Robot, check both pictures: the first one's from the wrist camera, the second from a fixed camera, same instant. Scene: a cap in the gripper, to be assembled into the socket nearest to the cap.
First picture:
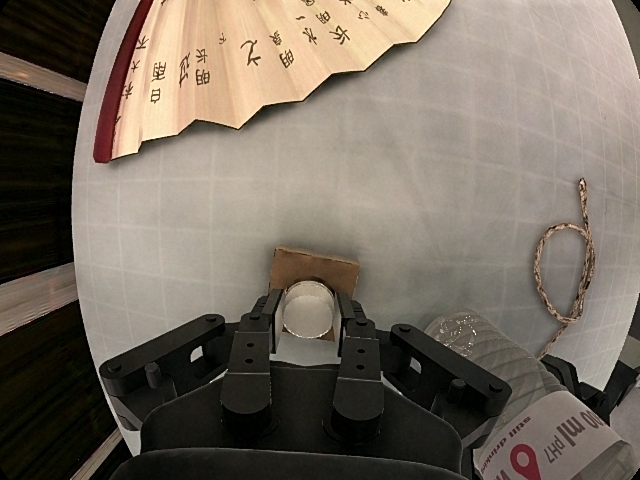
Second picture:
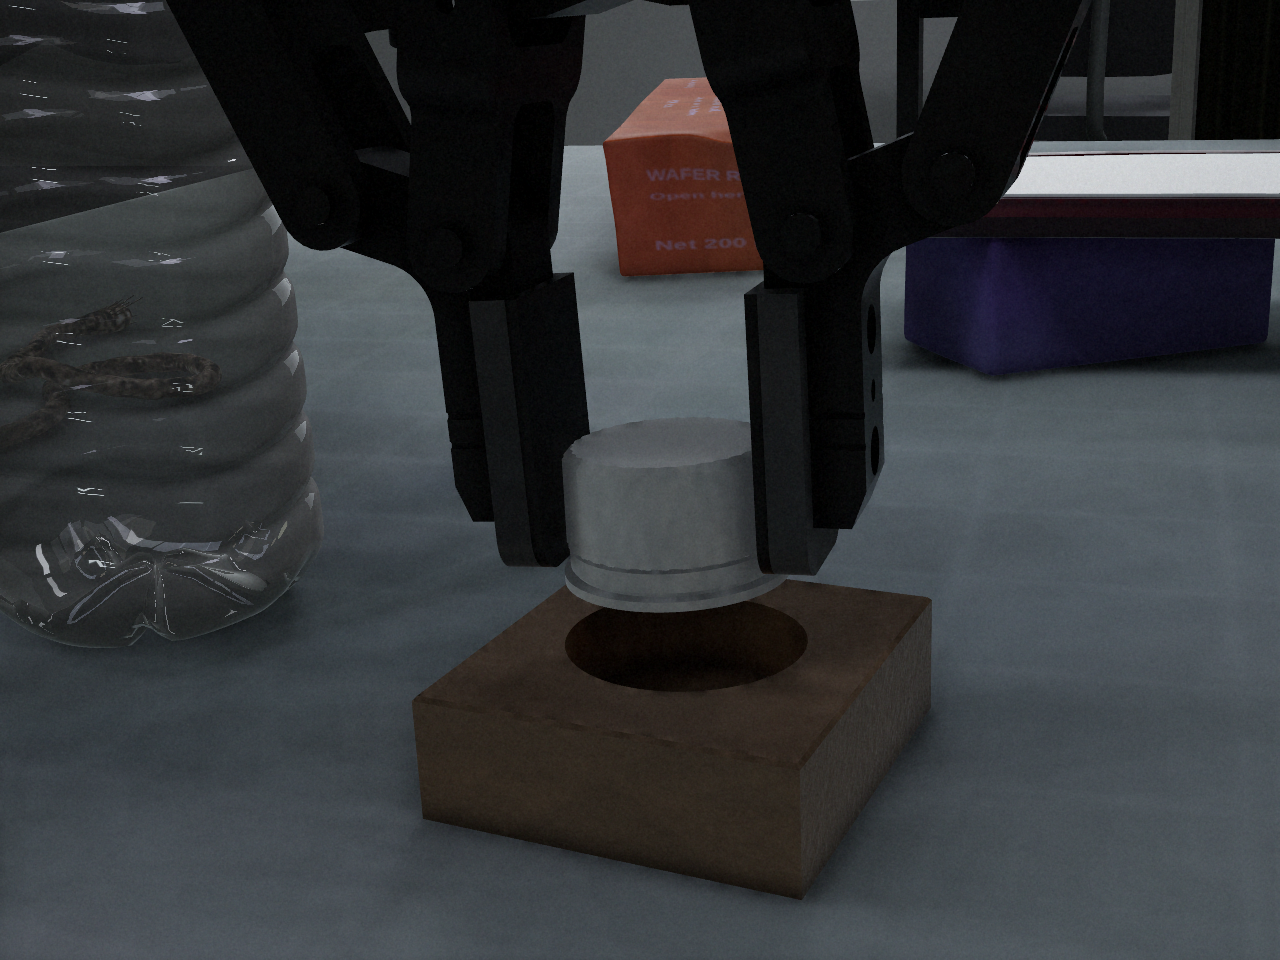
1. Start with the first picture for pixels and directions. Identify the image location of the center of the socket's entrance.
[310, 301]

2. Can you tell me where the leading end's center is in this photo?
[309, 305]

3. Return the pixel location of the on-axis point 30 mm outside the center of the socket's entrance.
[306, 320]

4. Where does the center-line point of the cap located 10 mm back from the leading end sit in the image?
[308, 311]

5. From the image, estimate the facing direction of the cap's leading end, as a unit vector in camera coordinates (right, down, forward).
[-0.01, -0.15, 0.99]

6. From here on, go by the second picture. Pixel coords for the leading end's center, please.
[677, 570]

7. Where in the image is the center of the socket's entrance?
[685, 638]

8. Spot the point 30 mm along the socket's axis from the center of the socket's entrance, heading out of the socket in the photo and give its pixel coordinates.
[677, 435]

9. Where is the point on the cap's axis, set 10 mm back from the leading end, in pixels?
[672, 501]

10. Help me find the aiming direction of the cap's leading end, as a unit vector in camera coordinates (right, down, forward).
[0.08, 0.96, 0.28]

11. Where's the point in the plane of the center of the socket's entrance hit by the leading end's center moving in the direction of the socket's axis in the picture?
[680, 643]

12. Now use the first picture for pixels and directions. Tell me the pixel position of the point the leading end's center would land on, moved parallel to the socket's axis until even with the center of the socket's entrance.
[310, 299]

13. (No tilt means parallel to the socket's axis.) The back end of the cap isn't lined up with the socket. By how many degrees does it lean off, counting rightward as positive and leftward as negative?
+2°

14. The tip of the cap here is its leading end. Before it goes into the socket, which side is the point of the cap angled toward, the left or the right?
It's angled toward the left.

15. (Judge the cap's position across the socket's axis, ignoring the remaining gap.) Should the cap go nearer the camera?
No

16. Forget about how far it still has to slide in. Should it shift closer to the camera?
No

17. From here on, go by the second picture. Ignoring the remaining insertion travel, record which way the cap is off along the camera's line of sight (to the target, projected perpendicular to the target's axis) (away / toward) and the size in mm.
Toward, 1.5 mm

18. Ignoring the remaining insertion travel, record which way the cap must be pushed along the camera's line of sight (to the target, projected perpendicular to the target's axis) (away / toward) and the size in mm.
Away, 1.5 mm
